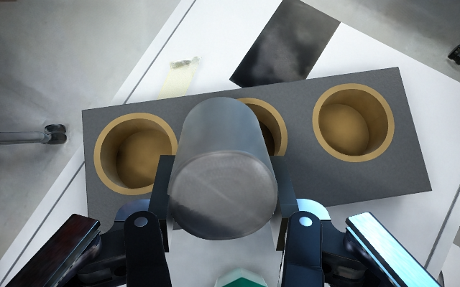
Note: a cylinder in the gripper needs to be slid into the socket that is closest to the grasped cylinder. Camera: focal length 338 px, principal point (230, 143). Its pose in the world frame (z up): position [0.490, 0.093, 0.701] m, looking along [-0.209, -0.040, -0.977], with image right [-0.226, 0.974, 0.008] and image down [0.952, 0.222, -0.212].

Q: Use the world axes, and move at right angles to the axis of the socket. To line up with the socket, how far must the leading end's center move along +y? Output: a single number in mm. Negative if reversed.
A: +13.7

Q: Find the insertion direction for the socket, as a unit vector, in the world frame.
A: [0.00, 0.00, -1.00]

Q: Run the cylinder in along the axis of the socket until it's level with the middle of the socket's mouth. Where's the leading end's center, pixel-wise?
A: (222, 142)

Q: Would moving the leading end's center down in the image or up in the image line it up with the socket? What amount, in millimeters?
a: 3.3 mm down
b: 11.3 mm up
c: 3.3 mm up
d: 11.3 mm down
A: c

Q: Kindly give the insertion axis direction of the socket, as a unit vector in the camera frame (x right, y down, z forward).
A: [-0.01, 0.21, 0.98]

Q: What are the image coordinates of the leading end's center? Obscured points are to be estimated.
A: (221, 133)

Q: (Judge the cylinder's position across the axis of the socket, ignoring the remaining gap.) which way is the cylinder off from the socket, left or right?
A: left

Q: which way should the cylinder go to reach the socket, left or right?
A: right

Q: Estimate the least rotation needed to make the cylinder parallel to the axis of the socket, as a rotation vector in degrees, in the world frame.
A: [10, -37, 0]

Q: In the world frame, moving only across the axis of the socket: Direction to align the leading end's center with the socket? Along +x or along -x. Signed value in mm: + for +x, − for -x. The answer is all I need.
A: -6.6

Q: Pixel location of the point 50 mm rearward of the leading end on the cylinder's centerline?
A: (222, 182)

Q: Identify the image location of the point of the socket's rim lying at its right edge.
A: (281, 136)

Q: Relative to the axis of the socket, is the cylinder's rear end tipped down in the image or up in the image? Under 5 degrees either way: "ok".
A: Down

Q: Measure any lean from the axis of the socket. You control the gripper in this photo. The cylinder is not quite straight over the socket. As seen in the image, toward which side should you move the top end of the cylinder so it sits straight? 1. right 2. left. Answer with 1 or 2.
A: 2

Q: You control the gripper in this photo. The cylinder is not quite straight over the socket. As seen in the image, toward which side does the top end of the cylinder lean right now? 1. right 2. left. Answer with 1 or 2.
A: 1

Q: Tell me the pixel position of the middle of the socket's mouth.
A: (246, 136)
